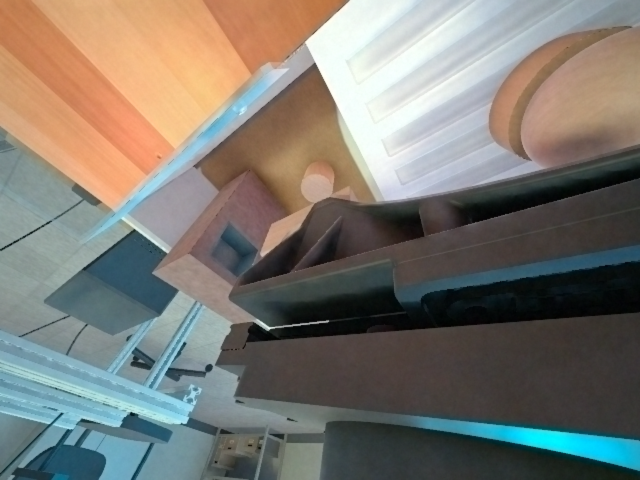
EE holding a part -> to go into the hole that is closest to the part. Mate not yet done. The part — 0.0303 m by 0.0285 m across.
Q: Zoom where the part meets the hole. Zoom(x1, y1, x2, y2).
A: zoom(160, 170, 340, 350)
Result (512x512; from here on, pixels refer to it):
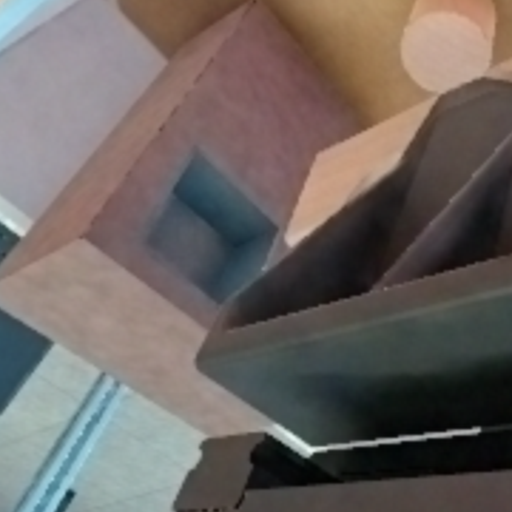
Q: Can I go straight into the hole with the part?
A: Not yet. Shift the part 12.0 mm up in the image and 2.1 mm closer to the camera. Then slide it straight in.
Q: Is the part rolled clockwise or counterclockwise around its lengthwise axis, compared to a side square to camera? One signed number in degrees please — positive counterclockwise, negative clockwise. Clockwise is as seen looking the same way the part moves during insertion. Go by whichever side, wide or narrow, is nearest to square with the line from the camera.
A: 34
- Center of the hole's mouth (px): (218, 234)
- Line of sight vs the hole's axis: 47°
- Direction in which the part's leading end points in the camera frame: [-0.85, 0.35, 0.38]
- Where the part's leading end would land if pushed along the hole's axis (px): (243, 273)
